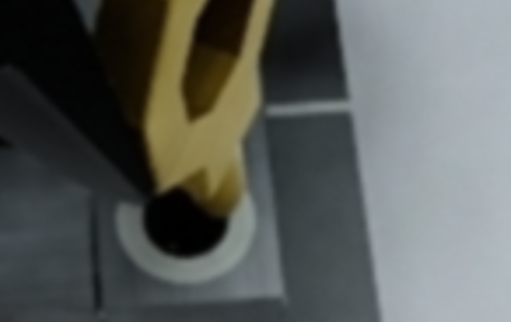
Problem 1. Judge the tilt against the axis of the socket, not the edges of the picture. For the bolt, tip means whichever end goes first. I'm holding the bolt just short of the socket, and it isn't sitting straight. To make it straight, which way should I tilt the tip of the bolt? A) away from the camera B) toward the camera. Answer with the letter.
A
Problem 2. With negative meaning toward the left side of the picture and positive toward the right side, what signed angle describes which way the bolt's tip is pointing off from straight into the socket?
+7°
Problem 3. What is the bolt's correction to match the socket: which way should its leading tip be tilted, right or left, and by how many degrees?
Left, 7 degrees
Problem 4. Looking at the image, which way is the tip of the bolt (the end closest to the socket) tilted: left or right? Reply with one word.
right
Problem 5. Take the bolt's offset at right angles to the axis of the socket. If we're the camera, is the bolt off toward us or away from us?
away from us
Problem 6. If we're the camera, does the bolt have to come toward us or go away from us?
toward us
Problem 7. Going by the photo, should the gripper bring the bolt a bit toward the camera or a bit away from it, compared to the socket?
A bit toward the camera, 1.3 mm.
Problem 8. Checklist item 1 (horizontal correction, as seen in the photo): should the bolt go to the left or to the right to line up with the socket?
Left
